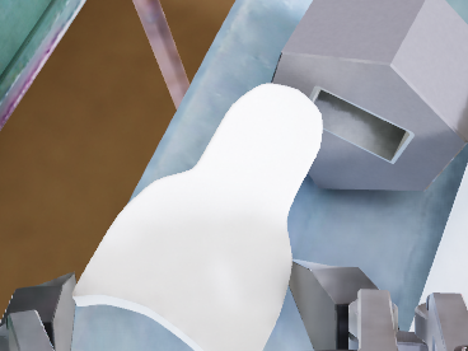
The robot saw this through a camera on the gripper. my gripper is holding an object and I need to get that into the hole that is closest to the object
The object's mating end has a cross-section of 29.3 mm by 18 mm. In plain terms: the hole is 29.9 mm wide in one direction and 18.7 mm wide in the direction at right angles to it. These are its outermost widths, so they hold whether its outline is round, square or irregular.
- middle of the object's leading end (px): [292, 100]
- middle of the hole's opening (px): [355, 125]
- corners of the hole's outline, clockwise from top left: [318, 87], [411, 133], [390, 161], [304, 118]
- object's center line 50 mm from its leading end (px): [213, 235]
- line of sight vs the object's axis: 65 degrees
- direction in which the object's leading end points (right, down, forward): [0.52, -0.83, 0.22]
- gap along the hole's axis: 2.8 mm
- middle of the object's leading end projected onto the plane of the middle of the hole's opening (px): [296, 93]
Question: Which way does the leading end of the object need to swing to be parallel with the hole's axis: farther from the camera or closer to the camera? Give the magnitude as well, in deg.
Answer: farther, 8 degrees
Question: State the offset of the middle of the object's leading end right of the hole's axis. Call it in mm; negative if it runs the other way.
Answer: -20.3
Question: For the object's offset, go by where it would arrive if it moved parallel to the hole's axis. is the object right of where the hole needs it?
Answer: no
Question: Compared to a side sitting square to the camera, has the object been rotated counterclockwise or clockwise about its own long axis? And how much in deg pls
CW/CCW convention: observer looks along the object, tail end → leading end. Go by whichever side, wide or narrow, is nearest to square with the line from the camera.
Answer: counterclockwise, 4 degrees
